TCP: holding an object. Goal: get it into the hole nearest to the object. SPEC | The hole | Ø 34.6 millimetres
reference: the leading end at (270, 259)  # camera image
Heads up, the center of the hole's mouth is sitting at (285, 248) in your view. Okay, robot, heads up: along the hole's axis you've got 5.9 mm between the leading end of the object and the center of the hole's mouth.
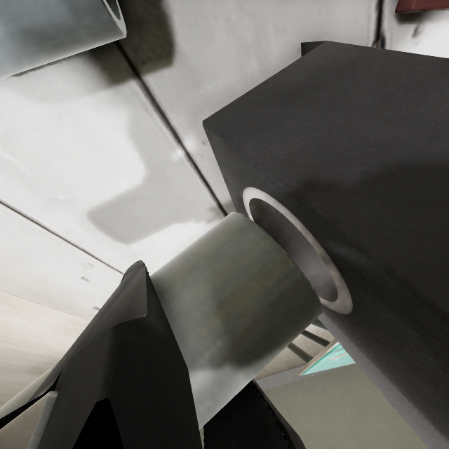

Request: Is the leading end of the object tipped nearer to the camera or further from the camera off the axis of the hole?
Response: Further

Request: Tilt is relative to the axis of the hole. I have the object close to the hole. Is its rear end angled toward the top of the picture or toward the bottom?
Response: Bottom
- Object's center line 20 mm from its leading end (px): (213, 308)
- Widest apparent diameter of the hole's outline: 132 px
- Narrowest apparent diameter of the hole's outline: 34 px
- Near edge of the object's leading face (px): (284, 249)
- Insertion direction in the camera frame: [0.81, -0.57, 0.08]
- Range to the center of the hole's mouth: 5.8 cm
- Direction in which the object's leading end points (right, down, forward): [0.78, -0.61, 0.13]
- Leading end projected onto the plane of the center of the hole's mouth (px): (286, 247)
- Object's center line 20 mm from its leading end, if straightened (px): (211, 303)
